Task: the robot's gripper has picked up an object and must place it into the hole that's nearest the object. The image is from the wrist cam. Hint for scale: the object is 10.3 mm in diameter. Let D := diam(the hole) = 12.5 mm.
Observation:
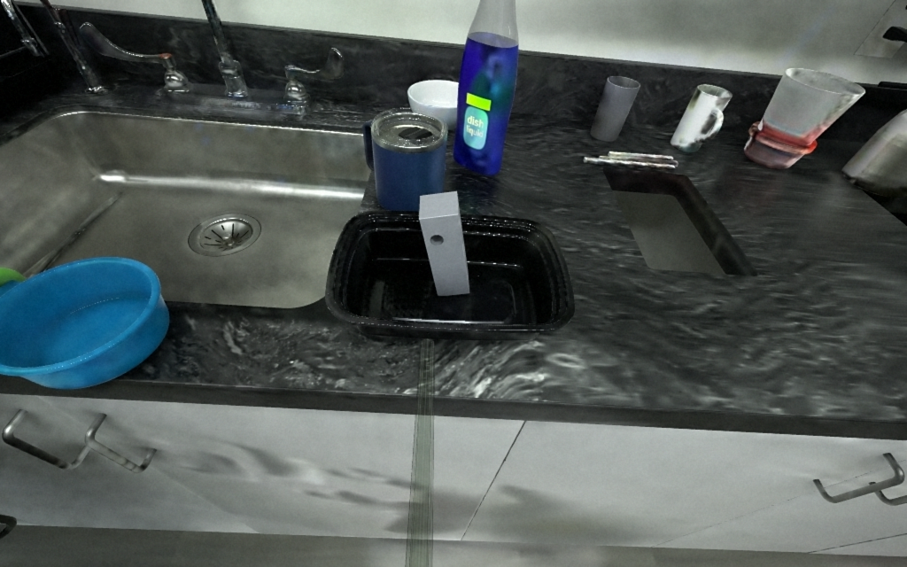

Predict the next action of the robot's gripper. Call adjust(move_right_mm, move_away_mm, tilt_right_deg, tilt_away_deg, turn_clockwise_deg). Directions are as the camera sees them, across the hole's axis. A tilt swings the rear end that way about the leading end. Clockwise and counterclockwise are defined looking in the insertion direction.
adjust(6.5, 2.3, 0, 19, 0)
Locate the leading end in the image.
(427, 344)
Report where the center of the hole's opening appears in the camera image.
(436, 240)
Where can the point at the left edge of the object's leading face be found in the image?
(420, 344)
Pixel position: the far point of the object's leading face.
(427, 350)
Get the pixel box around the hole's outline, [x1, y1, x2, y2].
[429, 234, 443, 245]
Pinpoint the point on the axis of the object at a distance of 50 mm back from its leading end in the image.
(425, 397)
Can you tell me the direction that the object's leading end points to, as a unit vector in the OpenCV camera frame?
[-0.04, -0.47, 0.88]
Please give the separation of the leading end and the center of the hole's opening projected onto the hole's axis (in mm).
113 mm
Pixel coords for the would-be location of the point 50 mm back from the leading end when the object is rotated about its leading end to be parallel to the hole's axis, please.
(426, 413)
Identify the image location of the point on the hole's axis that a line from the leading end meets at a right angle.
(436, 346)
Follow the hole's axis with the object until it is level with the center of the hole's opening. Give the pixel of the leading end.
(429, 238)
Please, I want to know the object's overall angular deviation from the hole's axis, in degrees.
19.4°
